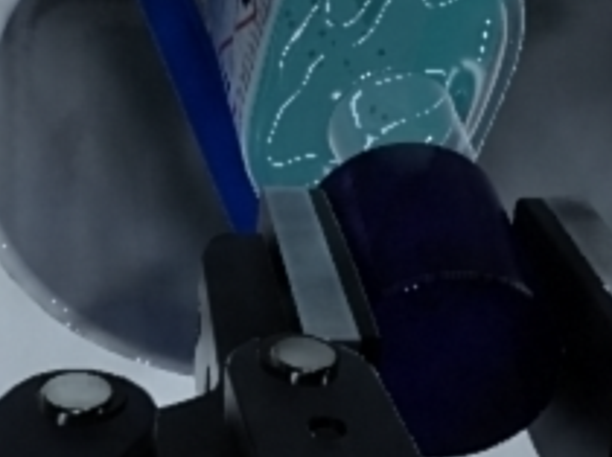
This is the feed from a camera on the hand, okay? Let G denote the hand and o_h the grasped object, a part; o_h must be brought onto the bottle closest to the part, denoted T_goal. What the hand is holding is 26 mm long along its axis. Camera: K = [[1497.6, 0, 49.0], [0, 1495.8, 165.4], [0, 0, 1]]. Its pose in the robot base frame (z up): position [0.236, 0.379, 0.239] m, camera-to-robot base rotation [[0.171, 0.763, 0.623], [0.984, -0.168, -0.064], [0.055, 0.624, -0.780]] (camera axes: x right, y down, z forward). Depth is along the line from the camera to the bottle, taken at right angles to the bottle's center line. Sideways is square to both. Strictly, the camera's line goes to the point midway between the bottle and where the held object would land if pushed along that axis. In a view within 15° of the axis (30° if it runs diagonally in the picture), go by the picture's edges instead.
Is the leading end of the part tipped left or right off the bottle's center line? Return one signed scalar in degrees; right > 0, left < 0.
1
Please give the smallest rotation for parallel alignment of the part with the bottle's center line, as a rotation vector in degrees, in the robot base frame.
[-4, 9, 0]
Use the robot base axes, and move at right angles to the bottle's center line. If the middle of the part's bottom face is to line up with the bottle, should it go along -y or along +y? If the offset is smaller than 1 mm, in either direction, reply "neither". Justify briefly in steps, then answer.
Move right ≈ 3.4 mm, along [-0.24, 0.97, 0.00]
Move farther from the camera ≈ 0.3 mm, along [0.97, 0.24, 0.00]
y: 3.4 × 0.97 + 0.3 × 0.24 = 3.4 mm
=> +y
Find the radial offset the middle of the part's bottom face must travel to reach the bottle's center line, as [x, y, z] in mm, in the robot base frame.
[-0.5, 3.4, 0.0]
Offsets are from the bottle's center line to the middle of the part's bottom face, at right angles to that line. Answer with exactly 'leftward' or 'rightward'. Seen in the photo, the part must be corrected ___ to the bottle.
rightward
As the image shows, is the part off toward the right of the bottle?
No
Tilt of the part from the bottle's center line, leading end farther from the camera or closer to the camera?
farther
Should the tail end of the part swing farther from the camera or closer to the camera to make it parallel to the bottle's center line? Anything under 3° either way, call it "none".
farther
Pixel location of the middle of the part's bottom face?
(399, 226)
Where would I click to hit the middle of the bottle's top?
(393, 124)
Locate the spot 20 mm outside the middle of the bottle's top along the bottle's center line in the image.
(436, 233)
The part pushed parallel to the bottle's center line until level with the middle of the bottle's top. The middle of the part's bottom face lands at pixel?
(365, 133)
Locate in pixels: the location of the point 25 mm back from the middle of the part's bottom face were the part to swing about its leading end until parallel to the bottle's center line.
(459, 391)
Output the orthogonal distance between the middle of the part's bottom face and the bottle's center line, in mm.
3.4 mm
